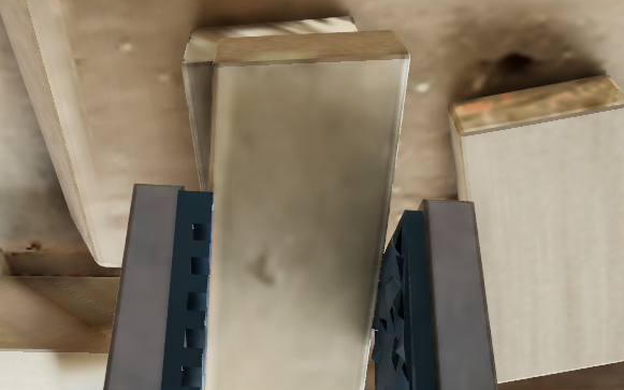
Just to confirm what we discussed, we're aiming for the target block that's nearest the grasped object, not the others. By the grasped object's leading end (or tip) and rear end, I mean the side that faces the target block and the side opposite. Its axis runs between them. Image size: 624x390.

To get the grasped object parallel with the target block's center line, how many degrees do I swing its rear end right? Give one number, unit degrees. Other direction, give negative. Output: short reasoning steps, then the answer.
Leading end at [290, 212]
10 mm back along its center line: [293, 245]
If it were straight, that would be at [291, 252]
The difference has a component of 1.6 px right
At about 7.79 px/mm, that's 1.6 / 7.79 = 0.2 mm
Its rear end leans asin(0.2 / 10) = 1° that way, so its leading end points left
Answer: -1
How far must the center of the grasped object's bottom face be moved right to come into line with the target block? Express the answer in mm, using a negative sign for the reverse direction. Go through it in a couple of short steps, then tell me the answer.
Leading end at [290, 212], target block at [286, 198]
Gap along the axis ≈ 3.5 mm
Pushed straight on, it lands at [290, 199]
Its miss has a component of 3.8 px right
Scale that way ≈ 7.03 px/mm
Offset = 3.8 / 7.03 = 0.5 mm
Answer: -0.5
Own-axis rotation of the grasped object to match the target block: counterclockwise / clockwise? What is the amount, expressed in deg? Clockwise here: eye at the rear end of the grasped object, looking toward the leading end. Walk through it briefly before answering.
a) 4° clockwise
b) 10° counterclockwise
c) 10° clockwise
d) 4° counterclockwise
Across its leading end, its midline runs from [208, 207] to [371, 217]
Matched to the target block, that would run from [209, 219] to [372, 204]
So it's rolled about 10° clockwise
Answer: b
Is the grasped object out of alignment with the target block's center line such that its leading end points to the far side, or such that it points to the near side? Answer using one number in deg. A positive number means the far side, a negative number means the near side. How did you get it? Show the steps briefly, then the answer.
If it were straight, the grasped object would be seen about 31° from end-on
It's seen about 25° from end-on
Its rear end leans 31 - 25 = 6° to the near side, so its leading end points to the far side
Answer: 6
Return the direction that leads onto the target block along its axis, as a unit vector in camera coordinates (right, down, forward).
[0.03, -0.45, 0.89]
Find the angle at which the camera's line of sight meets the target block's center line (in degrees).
30°
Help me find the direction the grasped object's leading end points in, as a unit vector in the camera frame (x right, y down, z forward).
[0.02, -0.35, 0.94]
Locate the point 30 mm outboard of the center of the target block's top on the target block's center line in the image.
[289, 333]
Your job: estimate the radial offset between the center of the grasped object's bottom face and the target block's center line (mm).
0.6 mm
